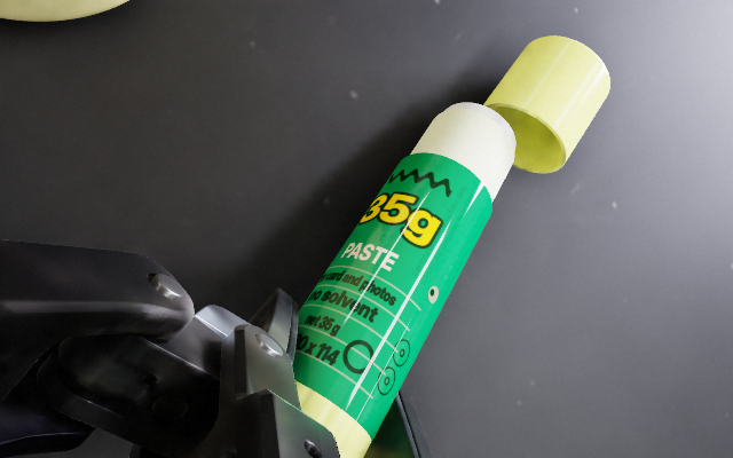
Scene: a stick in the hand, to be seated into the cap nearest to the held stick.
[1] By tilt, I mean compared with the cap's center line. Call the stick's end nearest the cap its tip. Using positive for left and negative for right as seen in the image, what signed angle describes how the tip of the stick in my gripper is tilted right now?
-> 4°
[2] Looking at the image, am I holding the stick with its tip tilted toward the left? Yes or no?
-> Yes
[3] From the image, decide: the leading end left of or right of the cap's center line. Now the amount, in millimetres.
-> Left, 11.4 mm
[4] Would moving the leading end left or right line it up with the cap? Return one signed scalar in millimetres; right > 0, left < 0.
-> 11.4
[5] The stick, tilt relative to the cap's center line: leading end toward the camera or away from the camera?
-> Away
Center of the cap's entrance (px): [519, 140]
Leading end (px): [477, 134]
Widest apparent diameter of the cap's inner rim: 92 px
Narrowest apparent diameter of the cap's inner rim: 51 px
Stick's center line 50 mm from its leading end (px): [402, 258]
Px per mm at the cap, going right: 3.3
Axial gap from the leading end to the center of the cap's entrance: 6.0 mm
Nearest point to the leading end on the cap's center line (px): [509, 154]
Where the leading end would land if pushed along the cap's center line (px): [487, 120]
